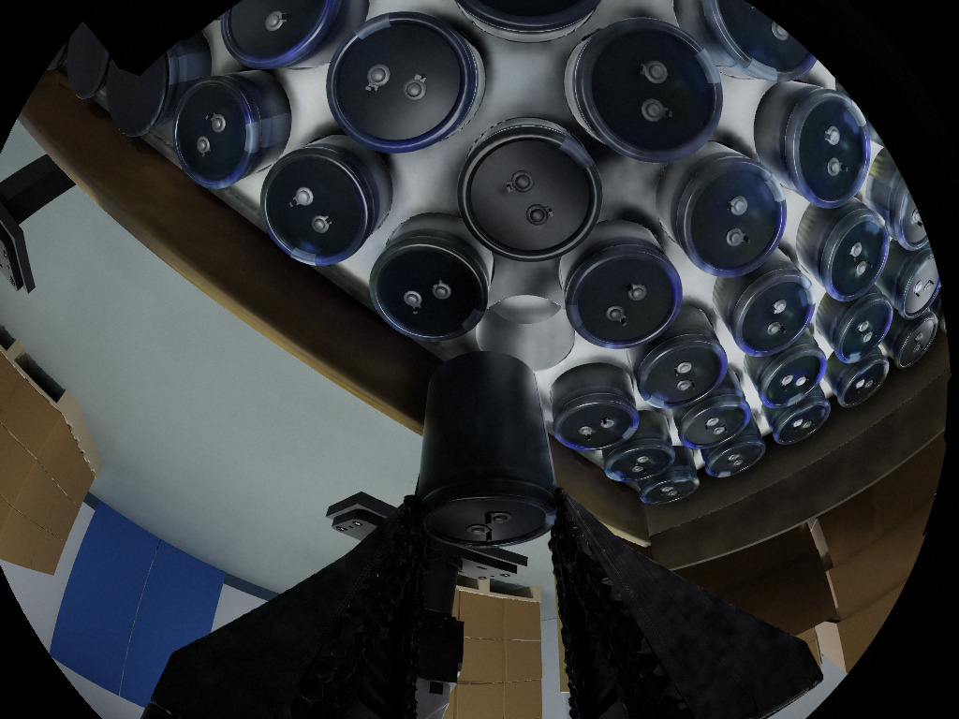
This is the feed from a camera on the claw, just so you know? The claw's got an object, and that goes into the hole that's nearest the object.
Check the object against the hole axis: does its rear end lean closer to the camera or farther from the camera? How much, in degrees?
2° closer
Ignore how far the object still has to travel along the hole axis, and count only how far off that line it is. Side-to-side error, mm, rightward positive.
-14 mm
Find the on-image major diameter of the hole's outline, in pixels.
98
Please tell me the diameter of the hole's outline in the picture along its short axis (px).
76
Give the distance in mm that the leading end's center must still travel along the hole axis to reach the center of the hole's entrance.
28 mm
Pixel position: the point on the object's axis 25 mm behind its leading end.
(485, 450)
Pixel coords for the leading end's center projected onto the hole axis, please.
(524, 389)
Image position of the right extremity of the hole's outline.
(574, 341)
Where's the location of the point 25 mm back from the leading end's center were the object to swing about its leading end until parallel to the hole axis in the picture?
(475, 451)
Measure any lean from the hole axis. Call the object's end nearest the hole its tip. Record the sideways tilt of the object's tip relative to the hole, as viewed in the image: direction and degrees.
Left, 7°
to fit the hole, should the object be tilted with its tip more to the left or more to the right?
right
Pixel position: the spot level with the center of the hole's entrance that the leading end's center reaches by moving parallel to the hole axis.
(489, 339)
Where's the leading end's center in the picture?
(483, 390)
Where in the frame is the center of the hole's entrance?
(525, 337)
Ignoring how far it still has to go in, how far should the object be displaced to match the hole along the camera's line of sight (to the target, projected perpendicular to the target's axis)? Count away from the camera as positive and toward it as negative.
-2 mm
